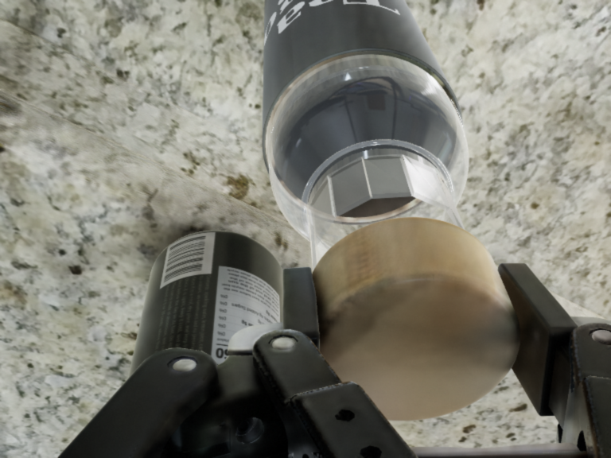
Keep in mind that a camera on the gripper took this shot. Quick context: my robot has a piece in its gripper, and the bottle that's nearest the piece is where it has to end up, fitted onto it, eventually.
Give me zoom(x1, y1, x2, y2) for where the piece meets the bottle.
zoom(240, 128, 570, 458)
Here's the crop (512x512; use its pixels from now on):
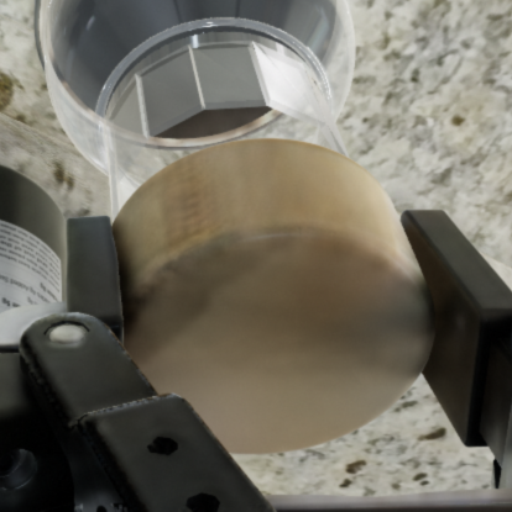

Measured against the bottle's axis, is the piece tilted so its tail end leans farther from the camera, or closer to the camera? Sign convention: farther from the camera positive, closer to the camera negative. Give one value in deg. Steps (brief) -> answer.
Leading end at [250, 256]
20 mm back along its center line: [269, 342]
If it were straight, that would be at [272, 344]
The difference has a component of 2.2 px closer to the camera
At about 4.33 px/mm, that's 2.2 / 4.33 = 0.5 mm
Its tail end leans asin(0.5 / 20) = 1° that way, so its leading end points farther from the camera
Final answer: -1

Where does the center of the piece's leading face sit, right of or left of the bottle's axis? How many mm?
right, 1.0 mm

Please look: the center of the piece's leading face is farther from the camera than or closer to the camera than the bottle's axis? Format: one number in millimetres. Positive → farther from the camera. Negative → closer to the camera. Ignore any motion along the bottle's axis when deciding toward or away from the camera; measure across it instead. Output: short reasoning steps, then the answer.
Leading end at [250, 256], bottle at [230, 200]
Gap along the axis ≈ 12.7 mm
Pushed straight on, it lands at [238, 207]
Its miss has a component of 8.9 px farther from the camera
Scale that way ≈ 4.19 px/mm
Offset = 8.9 / 4.19 = 2.1 mm
Final answer: 2.1

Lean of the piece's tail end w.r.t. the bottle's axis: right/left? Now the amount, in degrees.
left, 1 deg

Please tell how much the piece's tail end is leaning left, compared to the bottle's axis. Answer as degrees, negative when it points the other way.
1
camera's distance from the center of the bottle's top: 17.9 cm
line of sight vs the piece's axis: 43 deg
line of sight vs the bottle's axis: 41 deg
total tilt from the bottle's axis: 2 deg
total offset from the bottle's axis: 2.3 mm
